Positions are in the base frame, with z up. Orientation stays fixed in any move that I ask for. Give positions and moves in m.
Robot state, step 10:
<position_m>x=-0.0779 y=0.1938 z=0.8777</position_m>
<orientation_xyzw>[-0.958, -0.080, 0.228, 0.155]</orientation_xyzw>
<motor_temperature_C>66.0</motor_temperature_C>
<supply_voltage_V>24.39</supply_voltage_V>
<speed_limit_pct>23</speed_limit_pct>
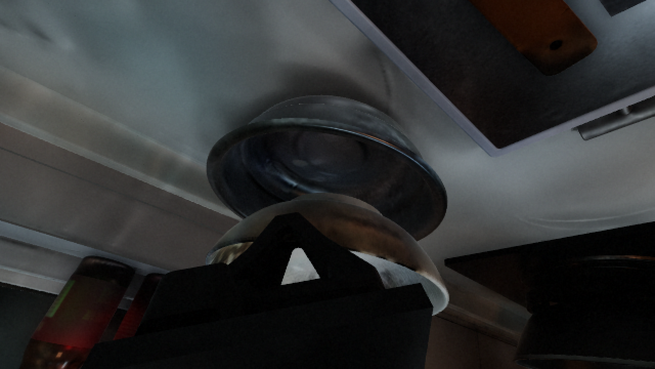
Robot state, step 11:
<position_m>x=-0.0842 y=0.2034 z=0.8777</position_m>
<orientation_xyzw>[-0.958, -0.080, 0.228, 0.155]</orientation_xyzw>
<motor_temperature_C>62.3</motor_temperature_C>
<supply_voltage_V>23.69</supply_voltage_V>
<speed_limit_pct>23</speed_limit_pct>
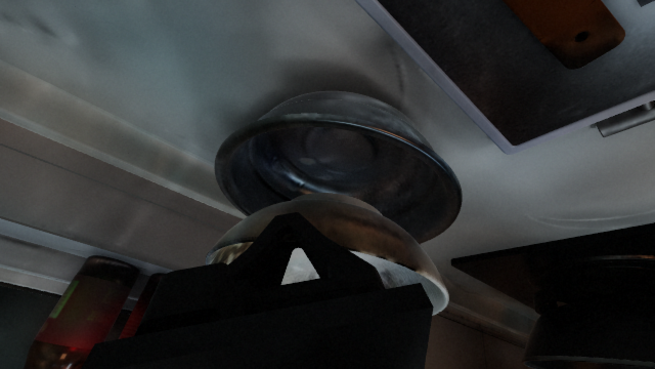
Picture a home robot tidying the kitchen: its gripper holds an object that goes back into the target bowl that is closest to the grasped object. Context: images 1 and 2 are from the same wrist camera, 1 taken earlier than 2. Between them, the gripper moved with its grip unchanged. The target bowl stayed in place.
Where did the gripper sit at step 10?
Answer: x=-0.0779 y=0.1938 z=0.8777
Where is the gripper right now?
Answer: x=-0.0842 y=0.2034 z=0.8777
